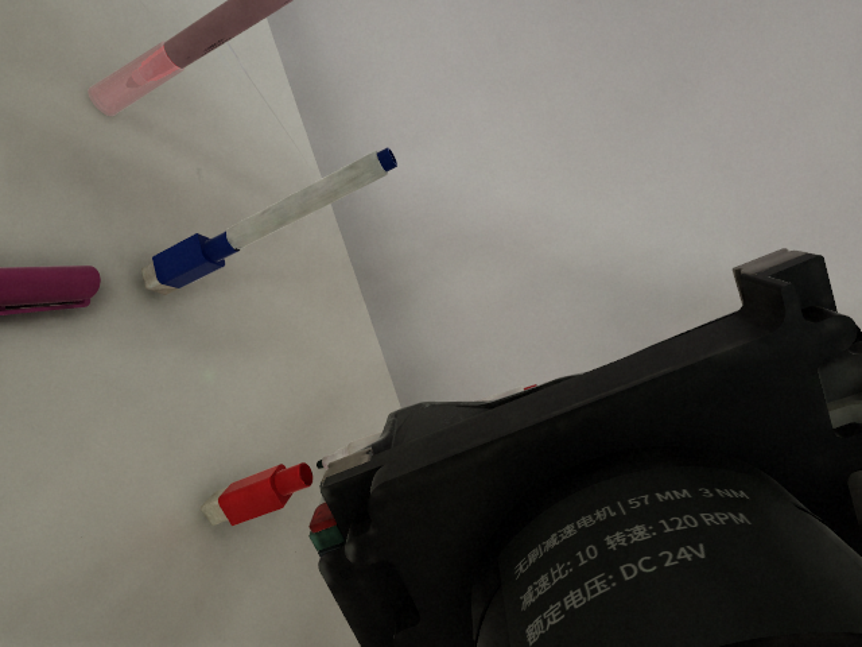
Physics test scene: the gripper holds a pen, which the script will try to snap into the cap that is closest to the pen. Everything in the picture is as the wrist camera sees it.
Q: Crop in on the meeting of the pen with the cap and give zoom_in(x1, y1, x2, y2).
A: zoom_in(240, 400, 380, 540)
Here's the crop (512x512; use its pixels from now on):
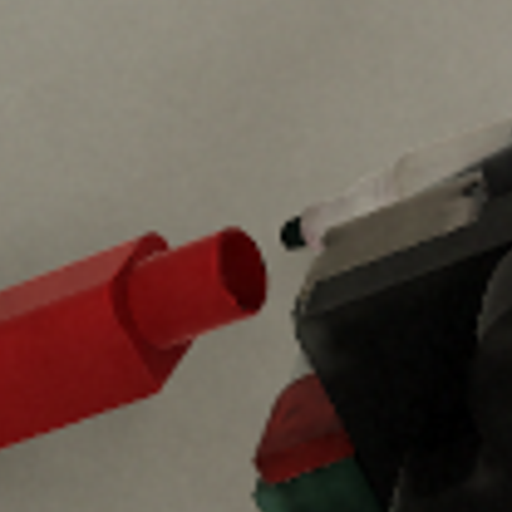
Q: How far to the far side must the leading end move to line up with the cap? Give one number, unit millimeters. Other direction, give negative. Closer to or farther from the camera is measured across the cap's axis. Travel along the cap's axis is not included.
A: -6.2
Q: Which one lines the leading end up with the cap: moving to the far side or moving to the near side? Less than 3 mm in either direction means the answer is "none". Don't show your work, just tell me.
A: near side
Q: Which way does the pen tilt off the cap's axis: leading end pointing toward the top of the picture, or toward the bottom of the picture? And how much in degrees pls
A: 2° up
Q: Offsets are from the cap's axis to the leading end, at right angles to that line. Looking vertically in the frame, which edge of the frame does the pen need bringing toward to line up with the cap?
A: The bottom edge
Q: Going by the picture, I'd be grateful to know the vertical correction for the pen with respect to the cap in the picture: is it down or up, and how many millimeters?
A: Down, 1.6 mm
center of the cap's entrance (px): [242, 270]
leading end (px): [283, 238]
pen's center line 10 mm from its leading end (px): [368, 211]
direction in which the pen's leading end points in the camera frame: [-0.91, 0.34, 0.25]
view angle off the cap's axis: 59°
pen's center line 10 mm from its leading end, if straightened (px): [366, 207]
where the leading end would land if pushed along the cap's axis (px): [268, 243]
